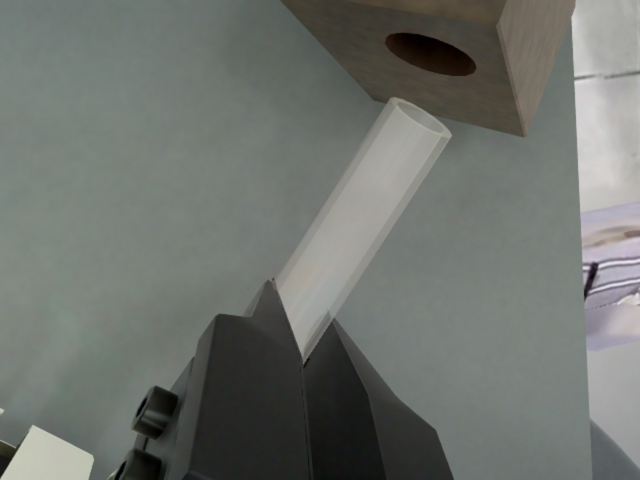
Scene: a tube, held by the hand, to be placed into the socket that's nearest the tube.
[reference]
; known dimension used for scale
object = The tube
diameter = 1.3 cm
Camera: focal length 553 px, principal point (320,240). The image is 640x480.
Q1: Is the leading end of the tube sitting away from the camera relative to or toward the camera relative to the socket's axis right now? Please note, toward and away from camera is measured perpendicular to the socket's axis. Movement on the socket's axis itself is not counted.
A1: Away
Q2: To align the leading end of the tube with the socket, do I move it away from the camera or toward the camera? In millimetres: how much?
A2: Toward, 9.3 mm
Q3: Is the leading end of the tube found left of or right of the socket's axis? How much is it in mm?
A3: Right, 2.2 mm
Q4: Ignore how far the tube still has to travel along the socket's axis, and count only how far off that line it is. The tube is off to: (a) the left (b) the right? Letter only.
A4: b
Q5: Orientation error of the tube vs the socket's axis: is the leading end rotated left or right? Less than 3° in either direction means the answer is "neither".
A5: Right
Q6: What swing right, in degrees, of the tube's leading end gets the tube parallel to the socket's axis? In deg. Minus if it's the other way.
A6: -13
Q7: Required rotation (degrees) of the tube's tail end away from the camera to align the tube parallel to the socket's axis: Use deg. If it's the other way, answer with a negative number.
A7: -1
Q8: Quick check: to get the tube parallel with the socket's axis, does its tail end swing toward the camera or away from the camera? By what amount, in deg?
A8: Toward, 1°
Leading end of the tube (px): (420,117)
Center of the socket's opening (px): (429,55)
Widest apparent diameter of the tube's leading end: 71 px
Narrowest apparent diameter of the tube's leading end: 15 px
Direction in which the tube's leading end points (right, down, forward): [0.54, -0.84, -0.07]
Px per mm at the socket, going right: 6.2
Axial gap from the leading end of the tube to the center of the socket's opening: 7.8 mm
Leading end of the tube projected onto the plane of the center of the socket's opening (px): (436,76)
